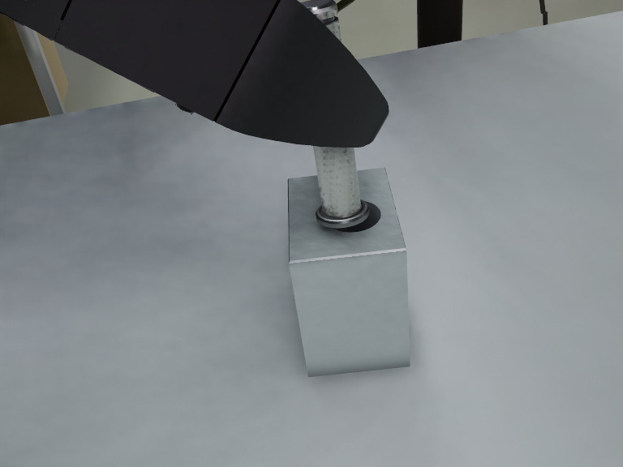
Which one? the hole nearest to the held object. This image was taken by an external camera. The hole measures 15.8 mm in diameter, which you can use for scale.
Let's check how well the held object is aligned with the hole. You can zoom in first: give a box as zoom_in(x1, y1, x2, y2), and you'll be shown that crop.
zoom_in(260, 150, 410, 300)
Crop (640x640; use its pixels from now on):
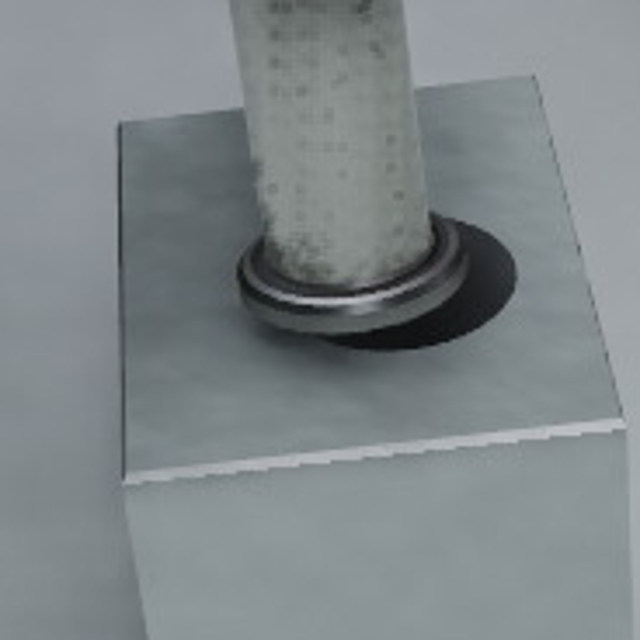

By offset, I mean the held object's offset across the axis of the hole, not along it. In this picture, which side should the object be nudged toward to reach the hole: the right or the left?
It should be nudged toward the right.

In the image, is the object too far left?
Yes

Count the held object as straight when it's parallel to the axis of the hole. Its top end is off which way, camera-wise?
Away from the camera.

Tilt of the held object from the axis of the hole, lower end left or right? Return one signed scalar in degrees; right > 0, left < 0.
2

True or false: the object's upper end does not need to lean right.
false

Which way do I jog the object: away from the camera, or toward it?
away

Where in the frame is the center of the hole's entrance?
(397, 280)

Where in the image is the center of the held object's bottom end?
(353, 279)

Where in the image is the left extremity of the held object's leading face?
(240, 293)

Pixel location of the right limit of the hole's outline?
(516, 269)

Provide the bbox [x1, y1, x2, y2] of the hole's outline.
[278, 214, 516, 351]

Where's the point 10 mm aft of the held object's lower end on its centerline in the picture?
(335, 143)

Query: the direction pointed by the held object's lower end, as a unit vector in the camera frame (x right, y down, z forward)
[0.14, 0.86, 0.50]

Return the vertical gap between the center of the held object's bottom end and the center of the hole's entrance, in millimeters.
1.8

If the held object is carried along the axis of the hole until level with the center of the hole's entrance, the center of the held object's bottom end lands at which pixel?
(355, 301)
